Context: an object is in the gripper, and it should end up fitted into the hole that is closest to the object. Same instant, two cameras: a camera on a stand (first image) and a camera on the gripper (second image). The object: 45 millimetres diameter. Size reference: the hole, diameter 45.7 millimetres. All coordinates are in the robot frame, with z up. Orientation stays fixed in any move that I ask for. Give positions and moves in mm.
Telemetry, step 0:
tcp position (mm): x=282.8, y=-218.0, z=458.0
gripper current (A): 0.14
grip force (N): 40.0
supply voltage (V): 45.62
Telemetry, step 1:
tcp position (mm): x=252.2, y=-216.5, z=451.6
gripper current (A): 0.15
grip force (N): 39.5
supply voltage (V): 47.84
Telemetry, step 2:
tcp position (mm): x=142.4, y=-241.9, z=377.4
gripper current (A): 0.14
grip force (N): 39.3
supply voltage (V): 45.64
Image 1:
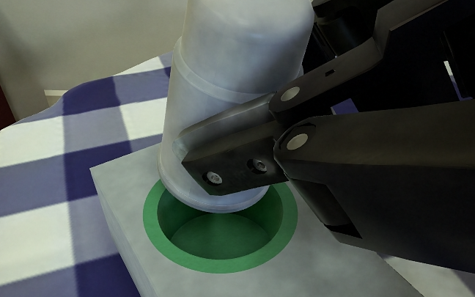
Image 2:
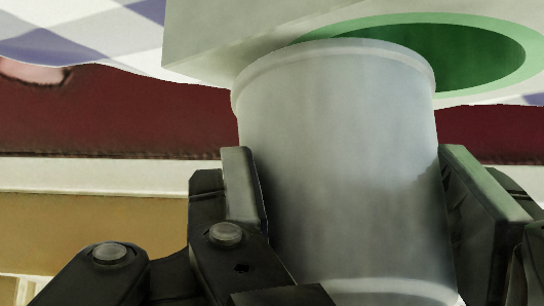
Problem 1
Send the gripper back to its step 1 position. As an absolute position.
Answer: x=252.2, y=-216.5, z=451.6
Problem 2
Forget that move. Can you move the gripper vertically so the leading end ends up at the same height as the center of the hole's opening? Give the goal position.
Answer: x=142.4, y=-241.9, z=372.4
